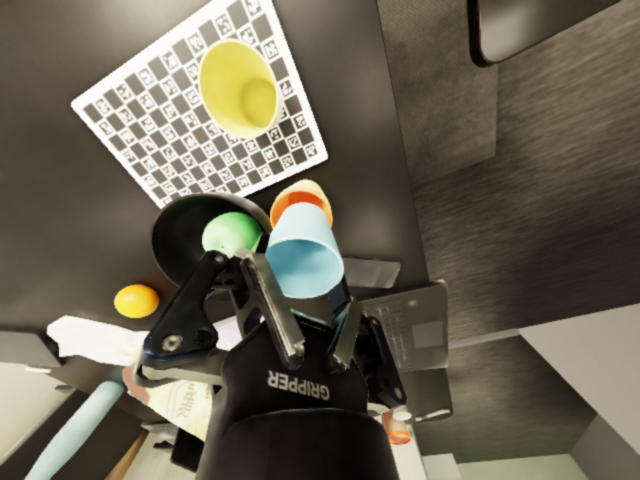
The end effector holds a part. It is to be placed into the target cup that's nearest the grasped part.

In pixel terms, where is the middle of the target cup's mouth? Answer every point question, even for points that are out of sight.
(301, 220)
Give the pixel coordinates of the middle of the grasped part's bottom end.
(304, 223)
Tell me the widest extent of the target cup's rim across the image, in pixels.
59 px
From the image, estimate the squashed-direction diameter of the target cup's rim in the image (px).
53 px
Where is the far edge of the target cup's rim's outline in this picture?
(296, 244)
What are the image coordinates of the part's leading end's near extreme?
(309, 202)
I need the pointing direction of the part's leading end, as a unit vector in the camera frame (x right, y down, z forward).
[-0.02, -0.61, 0.79]
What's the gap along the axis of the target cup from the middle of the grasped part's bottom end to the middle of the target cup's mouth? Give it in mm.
Hard to tell from this far: about 0 to 22 mm. A closer look would settle it.
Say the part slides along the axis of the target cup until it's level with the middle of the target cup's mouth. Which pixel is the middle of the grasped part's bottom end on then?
(304, 221)
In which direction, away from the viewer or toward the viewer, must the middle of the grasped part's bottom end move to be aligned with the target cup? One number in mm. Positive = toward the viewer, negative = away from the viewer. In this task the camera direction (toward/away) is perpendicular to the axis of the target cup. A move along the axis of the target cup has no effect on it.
0
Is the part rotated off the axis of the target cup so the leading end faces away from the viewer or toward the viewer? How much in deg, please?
Toward, 7°
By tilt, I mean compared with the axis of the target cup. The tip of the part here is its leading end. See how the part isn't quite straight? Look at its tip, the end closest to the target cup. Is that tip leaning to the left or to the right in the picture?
Left
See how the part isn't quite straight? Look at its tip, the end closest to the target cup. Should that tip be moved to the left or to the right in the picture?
Right
